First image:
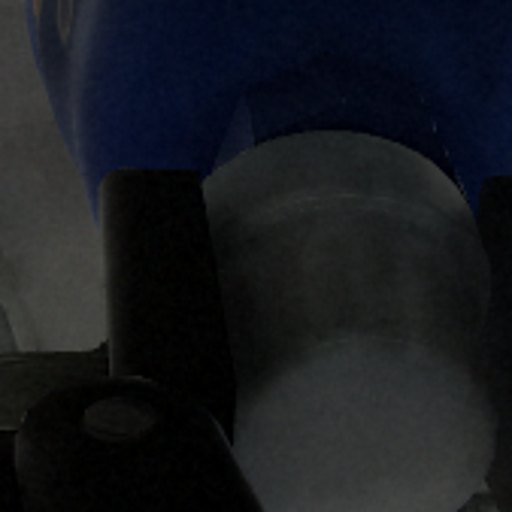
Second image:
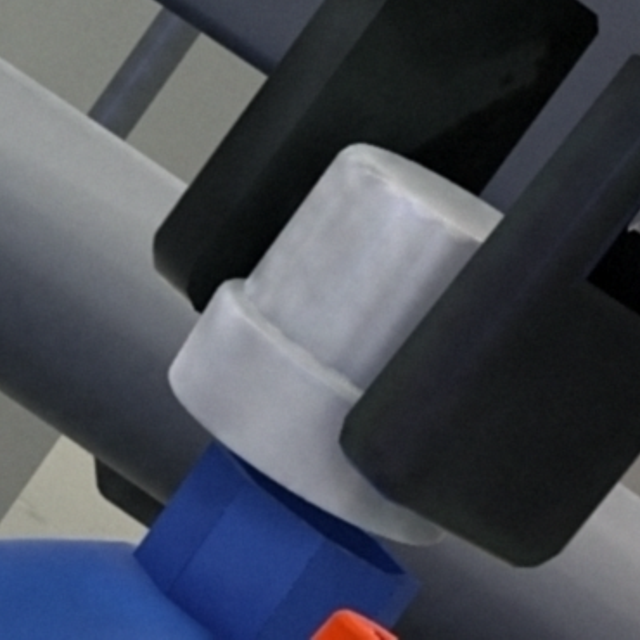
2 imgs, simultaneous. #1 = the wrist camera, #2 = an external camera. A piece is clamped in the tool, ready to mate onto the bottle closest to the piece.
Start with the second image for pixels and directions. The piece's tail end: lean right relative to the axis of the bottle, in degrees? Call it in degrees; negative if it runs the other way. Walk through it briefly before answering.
Leading end at [302, 457]
20 mm back along its center line: [434, 242]
If it were straight, that would be at [449, 248]
The difference has a component of 15.7 px left
At about 13.17 px/mm, that's 15.7 / 13.17 = 1.2 mm
Its tail end leans asin(1.2 / 20) = 3° that way, so its leading end points right
Answer: -3

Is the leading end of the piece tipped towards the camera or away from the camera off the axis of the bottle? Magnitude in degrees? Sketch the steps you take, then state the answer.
If it were straight, the piece would be seen about 83° from end-on
It's seen about 76° from end-on
Its tail end leans 83 - 76 = 7° towards the camera, so its leading end points away from the camera
Answer: Away, 7 degrees
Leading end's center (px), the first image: [321, 262]
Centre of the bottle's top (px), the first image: [345, 215]
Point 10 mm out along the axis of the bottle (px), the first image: [360, 270]
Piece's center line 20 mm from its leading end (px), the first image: [356, 416]
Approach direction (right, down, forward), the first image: [0.08, -0.33, 0.94]
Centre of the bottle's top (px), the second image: [317, 511]
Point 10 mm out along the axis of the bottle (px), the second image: [391, 407]
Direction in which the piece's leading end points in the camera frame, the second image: [-0.48, 0.86, 0.19]
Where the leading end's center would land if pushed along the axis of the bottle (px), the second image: [281, 486]
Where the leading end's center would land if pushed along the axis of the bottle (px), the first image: [317, 246]

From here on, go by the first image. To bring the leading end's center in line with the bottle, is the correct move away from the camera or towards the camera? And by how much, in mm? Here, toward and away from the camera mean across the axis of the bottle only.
Towards, 2.1 mm

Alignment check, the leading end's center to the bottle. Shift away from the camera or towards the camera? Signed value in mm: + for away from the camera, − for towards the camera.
-2.1
